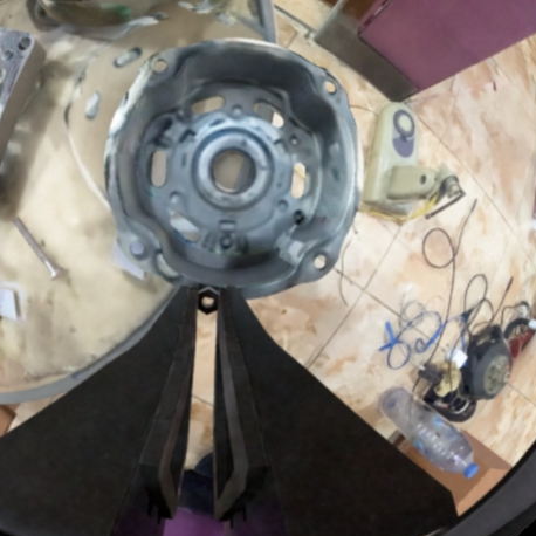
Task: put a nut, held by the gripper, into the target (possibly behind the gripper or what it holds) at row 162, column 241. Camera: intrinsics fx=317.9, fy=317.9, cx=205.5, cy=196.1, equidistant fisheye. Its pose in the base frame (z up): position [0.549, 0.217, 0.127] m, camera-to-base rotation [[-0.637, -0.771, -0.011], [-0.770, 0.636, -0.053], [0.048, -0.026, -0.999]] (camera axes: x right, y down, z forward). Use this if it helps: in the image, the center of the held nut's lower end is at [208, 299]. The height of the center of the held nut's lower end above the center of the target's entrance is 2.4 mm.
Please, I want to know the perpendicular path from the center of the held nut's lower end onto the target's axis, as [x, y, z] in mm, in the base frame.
[26.6, -35.9, 0.0]
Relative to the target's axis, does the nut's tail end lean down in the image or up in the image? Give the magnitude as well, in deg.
Unclear from this view: somewhere between 13 degrees up and 15 degrees down. I'd look again from closer, or from another side.
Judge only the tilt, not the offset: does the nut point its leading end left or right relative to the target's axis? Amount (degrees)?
Hard to tell from this view: probably between 6 degrees left and 22 degrees right. I'd look again from closer, or from another side.
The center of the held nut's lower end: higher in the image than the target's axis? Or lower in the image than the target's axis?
lower
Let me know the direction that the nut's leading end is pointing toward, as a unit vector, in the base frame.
[-0.04, -0.05, -1.00]
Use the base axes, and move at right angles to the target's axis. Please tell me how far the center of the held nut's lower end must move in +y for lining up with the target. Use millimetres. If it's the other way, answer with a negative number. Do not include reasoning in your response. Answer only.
-36
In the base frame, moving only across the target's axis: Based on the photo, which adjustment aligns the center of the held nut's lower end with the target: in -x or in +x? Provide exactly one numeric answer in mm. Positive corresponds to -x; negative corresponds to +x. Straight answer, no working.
-27
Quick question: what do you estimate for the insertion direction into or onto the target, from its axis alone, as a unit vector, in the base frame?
[0.00, 0.00, -1.00]
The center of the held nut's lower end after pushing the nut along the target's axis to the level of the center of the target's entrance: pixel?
[207, 296]
